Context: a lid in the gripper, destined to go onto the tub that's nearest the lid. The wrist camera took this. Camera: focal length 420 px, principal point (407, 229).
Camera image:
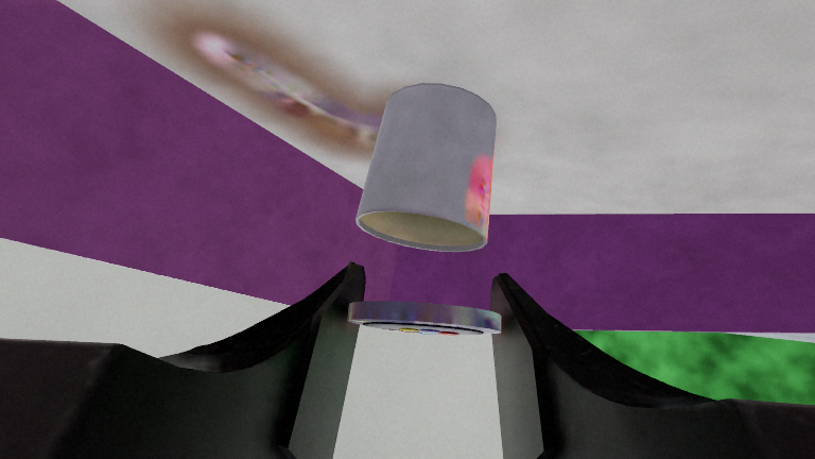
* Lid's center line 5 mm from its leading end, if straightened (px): (421, 327)
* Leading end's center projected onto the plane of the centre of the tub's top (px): (435, 236)
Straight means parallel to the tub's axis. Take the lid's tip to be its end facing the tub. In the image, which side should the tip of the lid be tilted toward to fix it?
Right
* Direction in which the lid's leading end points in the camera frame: [0.07, -0.96, 0.28]
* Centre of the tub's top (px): (420, 233)
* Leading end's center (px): (423, 311)
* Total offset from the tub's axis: 5.1 mm
